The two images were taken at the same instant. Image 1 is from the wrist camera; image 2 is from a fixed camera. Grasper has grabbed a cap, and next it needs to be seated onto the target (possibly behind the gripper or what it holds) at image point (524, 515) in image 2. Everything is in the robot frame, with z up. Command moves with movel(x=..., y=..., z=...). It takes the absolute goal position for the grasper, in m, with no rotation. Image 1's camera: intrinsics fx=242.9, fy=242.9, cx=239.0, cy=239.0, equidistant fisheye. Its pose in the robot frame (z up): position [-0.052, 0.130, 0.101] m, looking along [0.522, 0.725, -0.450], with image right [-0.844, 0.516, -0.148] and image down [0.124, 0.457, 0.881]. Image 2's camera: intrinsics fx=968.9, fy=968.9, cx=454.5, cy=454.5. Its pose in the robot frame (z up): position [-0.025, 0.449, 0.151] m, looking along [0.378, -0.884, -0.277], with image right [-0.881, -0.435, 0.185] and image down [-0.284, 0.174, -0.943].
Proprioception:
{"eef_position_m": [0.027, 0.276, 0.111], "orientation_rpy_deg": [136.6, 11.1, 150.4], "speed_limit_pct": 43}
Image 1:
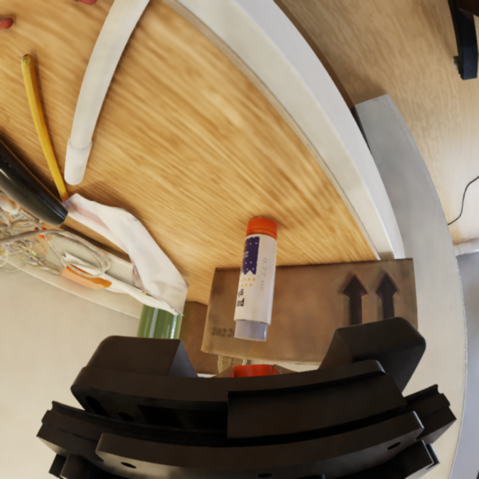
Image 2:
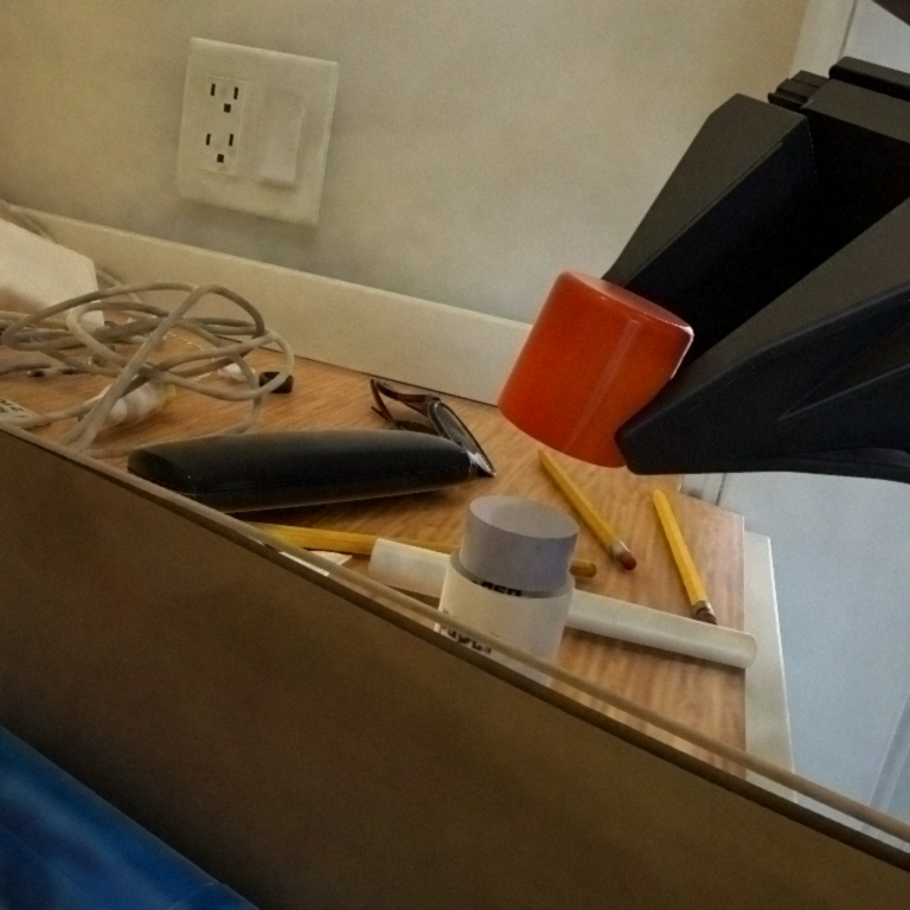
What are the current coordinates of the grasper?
[0.027, 0.276, 0.111]

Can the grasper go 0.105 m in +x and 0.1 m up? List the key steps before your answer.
Now at [0.027, 0.276, 0.111]
Move by [0.105, 0.000, 0.100]
x: 0.027 + 0.105 = 0.132
y: 0.276 + 0.000 = 0.276
z: 0.111 + 0.100 = 0.211
Final answer: movel(x=0.132, y=0.276, z=0.211)
